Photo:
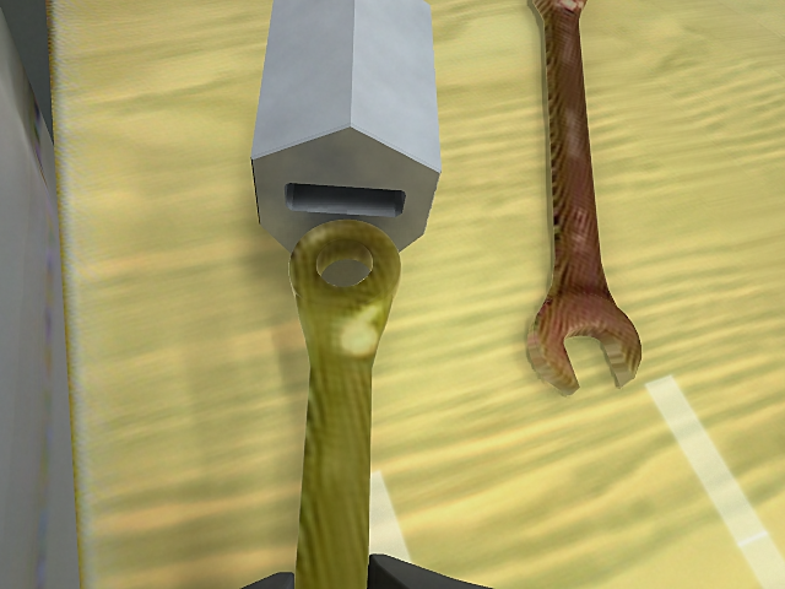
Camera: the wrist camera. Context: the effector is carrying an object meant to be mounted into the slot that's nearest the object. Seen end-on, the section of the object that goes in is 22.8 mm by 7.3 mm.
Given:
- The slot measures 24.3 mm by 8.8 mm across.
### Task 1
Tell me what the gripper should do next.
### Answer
Turn the object 6 degrees clockwise, as seen from its tail end. Shift the object 0.7 mm left and 8.5 mm toward the camera. Then push it straight in.
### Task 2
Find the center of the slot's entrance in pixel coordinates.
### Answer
[345, 200]
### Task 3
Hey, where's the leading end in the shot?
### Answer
[347, 227]
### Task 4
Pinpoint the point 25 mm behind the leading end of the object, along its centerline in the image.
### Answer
[343, 330]
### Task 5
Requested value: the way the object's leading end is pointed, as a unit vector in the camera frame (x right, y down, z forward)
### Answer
[-0.01, -0.86, 0.52]
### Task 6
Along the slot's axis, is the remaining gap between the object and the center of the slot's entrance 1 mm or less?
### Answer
Yes
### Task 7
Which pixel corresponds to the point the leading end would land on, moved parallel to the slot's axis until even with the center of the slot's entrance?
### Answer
[347, 225]
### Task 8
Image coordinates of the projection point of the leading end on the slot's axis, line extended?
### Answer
[345, 202]
